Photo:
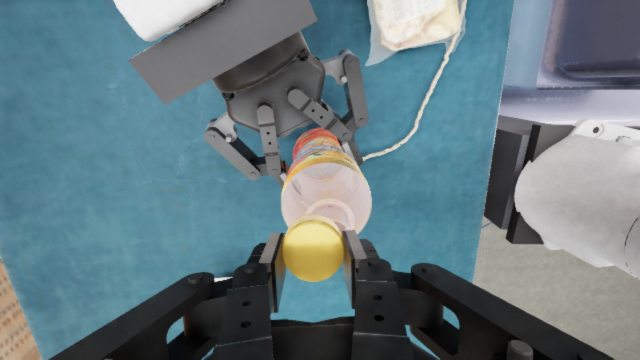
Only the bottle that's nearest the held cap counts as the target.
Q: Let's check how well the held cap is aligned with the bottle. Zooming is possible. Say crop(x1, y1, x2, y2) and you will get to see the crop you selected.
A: crop(240, 170, 360, 290)
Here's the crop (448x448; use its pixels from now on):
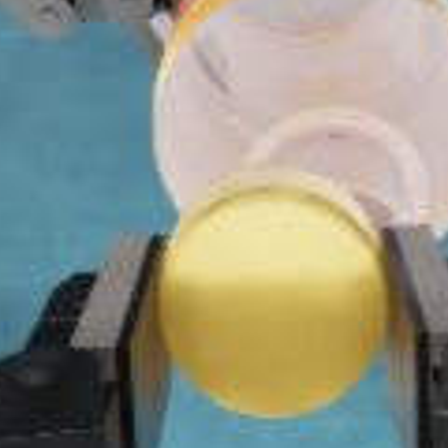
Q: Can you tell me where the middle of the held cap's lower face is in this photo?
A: (273, 267)
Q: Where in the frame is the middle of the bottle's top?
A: (338, 256)
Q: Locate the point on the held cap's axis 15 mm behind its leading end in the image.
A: (274, 294)
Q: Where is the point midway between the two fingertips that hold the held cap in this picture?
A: (275, 315)
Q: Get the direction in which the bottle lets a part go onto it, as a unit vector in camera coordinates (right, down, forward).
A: [-0.02, -0.31, 0.95]
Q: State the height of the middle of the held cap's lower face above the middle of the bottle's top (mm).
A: 7
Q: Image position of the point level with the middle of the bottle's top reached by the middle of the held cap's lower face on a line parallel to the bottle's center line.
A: (274, 243)
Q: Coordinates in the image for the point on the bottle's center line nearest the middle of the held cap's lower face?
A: (341, 281)
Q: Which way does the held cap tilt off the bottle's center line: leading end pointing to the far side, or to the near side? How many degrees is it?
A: 16.1° to the far side
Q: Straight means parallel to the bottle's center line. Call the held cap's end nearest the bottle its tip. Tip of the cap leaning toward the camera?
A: No
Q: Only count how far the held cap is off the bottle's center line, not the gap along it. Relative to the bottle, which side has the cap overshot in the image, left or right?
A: Left
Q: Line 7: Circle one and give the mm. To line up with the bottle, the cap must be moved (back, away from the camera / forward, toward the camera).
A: Back, away from the camera, 3 mm
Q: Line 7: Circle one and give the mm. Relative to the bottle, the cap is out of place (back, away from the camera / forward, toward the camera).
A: Forward, toward the camera, 3 mm
